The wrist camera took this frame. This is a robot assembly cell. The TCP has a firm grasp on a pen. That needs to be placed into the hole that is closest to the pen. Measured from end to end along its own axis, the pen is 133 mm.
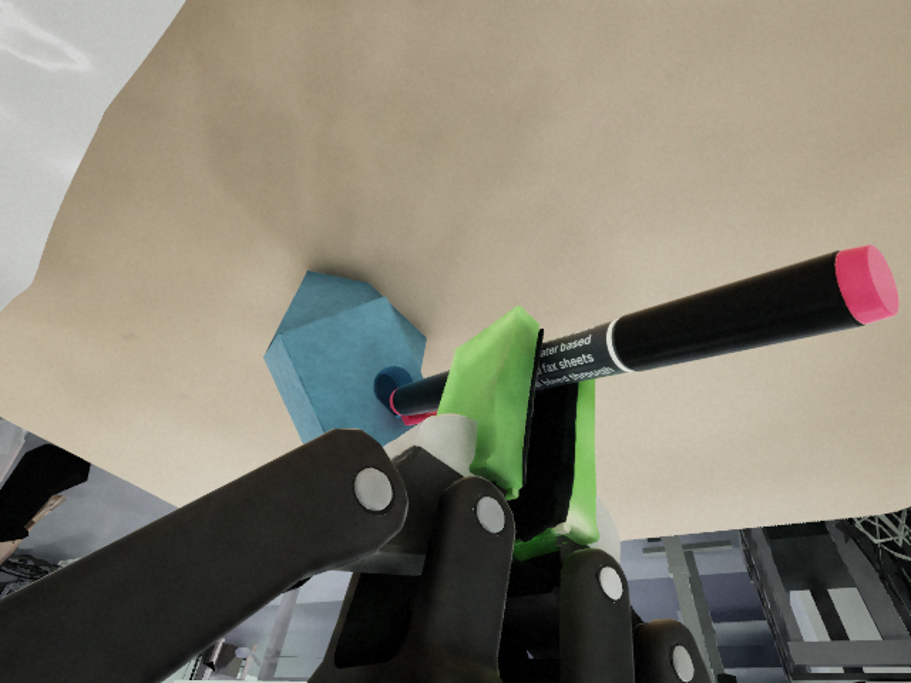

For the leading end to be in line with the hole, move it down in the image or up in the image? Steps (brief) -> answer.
Leading end at (403, 405), hole at (396, 391)
Gap along the axis ≈ 2.3 mm
Pushed straight in, it lands at (401, 406)
Its miss has a component of 16.2 px down in the image
Scale that way ≈ 2.76 px/mm
Offset = 16.2 / 2.76 = 5.9 mm
Answer: Up
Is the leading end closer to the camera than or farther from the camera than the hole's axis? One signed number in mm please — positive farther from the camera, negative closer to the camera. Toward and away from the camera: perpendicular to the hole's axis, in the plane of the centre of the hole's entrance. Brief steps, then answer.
Leading end at (403, 405), hole at (396, 391)
Gap along the axis ≈ 2.3 mm
Pushed straight in, it lands at (401, 406)
Its miss has a component of 0.4 px farther from the camera
Scale that way ≈ 2.56 px/mm
Offset = 0.4 / 2.56 = 0.2 mm
Answer: +0.2
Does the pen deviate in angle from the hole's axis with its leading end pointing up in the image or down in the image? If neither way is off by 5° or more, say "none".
none
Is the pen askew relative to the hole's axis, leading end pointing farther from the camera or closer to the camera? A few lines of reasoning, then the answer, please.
If it were straight, the pen would be seen about 24° from end-on
It's seen about 26° from end-on
Its rear end leans 26 - 24 = 2° farther from the camera, so its leading end points closer to the camera
Answer: Closer
